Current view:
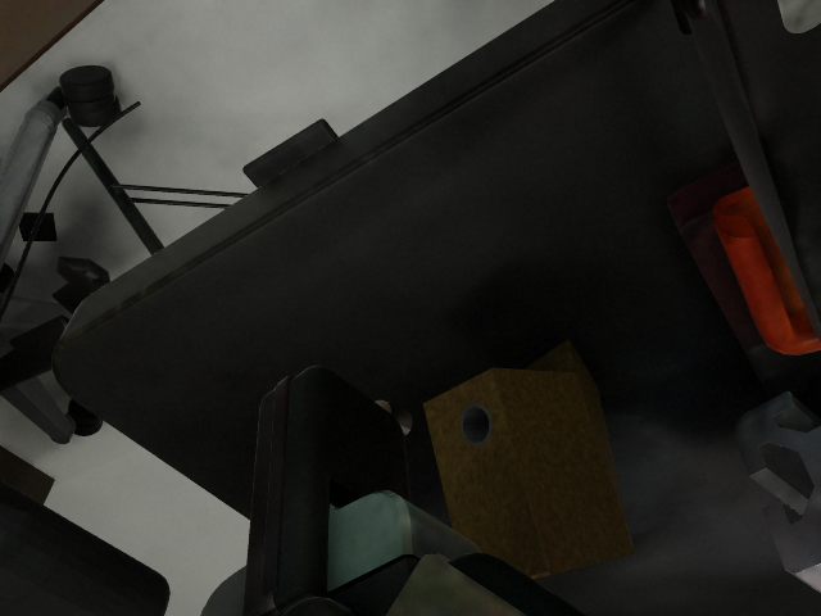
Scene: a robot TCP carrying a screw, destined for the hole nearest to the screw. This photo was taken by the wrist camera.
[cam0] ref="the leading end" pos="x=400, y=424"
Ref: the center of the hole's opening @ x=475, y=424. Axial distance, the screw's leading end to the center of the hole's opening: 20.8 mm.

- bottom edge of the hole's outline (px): x=476, y=442
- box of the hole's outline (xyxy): [463, 407, 489, 442]
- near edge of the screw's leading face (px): x=413, y=424
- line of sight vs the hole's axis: 42°
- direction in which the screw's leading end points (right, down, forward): [0.54, 0.34, 0.77]
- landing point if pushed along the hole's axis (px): x=476, y=423
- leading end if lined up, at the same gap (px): x=399, y=425

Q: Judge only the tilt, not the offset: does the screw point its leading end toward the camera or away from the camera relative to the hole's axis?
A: away

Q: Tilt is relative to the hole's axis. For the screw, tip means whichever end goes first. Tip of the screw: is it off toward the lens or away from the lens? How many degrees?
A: Away from the lens, 14°

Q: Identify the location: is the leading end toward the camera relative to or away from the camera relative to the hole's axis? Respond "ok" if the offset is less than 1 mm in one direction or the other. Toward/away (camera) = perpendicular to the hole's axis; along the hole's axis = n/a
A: ok

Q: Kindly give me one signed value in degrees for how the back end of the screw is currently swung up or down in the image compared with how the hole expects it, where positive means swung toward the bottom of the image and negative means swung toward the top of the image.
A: -13°

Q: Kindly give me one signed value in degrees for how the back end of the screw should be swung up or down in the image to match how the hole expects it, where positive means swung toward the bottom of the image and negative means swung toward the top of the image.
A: +13°

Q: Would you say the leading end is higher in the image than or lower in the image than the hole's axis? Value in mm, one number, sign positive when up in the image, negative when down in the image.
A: 0.3

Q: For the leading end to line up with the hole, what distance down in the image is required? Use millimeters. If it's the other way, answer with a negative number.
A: 0.3
